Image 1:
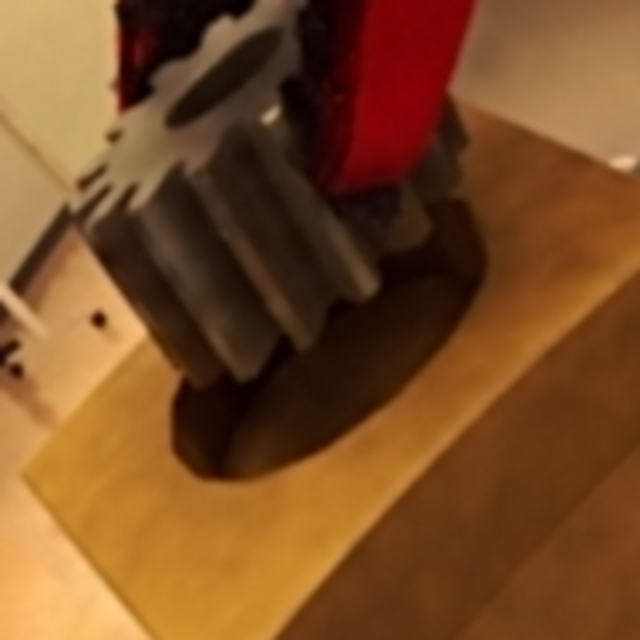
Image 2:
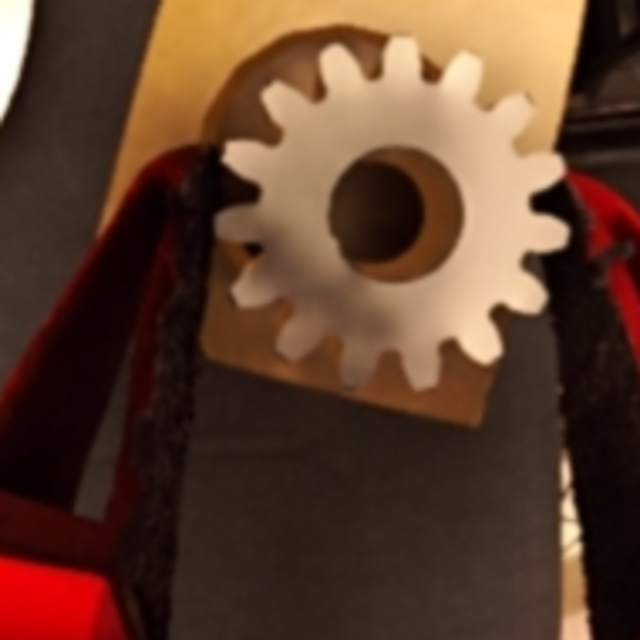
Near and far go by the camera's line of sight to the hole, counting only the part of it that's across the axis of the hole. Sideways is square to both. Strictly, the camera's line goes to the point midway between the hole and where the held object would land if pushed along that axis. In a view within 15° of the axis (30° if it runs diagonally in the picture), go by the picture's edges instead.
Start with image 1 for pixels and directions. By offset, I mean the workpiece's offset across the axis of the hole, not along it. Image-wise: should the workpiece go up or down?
Down
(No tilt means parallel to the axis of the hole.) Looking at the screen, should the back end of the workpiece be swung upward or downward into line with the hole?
upward
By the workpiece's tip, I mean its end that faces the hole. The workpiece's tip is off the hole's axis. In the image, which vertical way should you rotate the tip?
Down
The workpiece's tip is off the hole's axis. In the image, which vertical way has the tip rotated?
Up
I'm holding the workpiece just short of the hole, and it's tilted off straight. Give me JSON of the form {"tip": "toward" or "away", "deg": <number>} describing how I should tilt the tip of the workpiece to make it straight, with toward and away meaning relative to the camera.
{"tip": "away", "deg": 3}
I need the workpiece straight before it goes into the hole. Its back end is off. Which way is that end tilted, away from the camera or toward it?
Away from the camera.
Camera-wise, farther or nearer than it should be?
Farther
